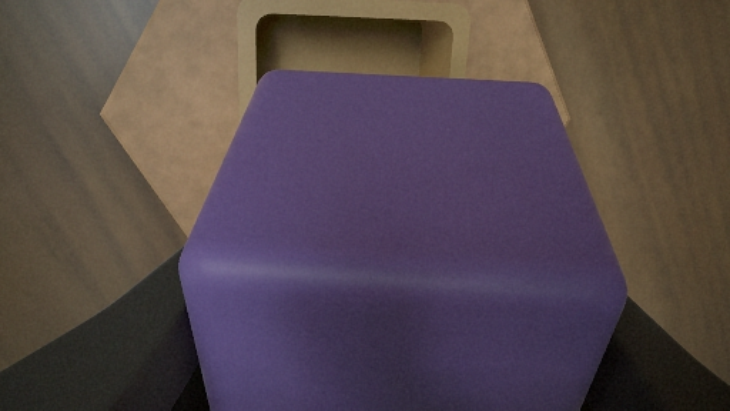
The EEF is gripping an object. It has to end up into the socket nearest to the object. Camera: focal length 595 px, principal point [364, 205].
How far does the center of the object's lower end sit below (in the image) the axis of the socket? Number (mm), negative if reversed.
3
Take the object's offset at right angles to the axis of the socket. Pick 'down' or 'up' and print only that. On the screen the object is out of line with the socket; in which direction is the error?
down
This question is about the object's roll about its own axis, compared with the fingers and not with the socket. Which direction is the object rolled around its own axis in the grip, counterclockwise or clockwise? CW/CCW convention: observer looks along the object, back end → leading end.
counterclockwise
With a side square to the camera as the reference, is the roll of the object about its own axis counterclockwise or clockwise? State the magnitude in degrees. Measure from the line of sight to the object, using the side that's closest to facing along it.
clockwise, 2 deg
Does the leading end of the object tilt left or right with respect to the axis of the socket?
right
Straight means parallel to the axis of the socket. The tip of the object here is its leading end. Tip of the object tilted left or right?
Right
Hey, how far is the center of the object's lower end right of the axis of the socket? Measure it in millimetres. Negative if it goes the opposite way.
0
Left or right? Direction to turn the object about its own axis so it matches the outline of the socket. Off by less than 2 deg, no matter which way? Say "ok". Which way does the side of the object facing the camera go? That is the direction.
right
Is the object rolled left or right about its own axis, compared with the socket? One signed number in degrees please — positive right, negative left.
-2
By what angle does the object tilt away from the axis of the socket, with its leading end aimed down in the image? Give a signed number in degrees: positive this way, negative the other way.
-18
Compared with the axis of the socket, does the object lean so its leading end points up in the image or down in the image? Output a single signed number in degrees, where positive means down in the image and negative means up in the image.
-18
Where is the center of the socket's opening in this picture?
[354, 117]
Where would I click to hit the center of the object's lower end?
[396, 187]
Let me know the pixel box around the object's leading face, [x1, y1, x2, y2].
[262, 63, 549, 283]
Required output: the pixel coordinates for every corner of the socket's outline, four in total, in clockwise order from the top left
[255, 12], [454, 21], [437, 206], [257, 209]
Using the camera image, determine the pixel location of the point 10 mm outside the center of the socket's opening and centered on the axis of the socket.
[362, 127]
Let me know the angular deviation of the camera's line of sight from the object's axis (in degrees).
36 deg
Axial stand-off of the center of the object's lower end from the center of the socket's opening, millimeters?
42 mm
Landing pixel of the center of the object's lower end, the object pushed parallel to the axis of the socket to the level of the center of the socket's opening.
[352, 130]
